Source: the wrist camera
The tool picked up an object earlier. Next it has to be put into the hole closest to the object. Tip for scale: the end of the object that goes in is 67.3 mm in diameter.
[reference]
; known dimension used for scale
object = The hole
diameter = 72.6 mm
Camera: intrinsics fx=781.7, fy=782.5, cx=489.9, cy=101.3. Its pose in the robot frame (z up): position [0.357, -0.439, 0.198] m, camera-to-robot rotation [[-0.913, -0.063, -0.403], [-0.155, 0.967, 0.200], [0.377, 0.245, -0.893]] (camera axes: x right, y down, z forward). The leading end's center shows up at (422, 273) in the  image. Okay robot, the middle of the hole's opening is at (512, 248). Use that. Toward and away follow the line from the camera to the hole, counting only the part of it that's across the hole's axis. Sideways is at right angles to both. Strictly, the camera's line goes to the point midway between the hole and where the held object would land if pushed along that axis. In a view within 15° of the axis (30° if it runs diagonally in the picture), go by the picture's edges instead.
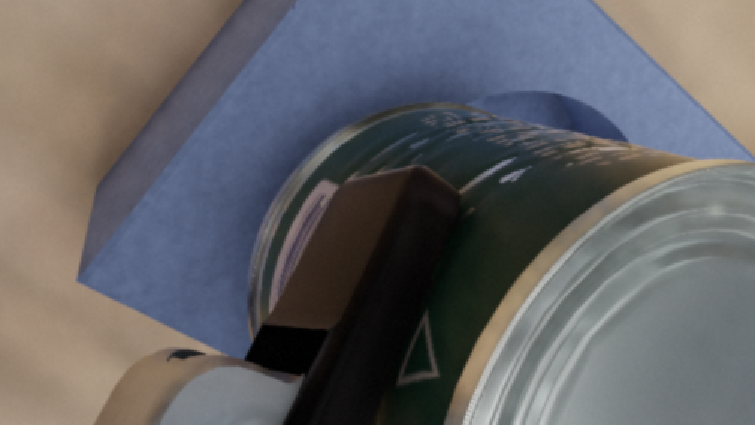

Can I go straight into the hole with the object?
No. Tilt the object's rear end 11 degrees left and 2 degrees away from the camera, pivoting on its leading end. Move the object 17 mm right and 19 mm away from the camera. Then push it straight in.

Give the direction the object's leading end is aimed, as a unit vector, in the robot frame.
[0.11, 0.16, -0.98]

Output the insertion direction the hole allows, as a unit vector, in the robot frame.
[0.00, 0.00, -1.00]

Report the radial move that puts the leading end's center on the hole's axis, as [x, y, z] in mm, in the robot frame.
[-25.9, 1.5, 0.0]
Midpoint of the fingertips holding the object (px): (590, 270)
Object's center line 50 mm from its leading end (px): (574, 373)
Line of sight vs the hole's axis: 35 degrees
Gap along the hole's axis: 14 mm
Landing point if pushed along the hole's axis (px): (402, 243)
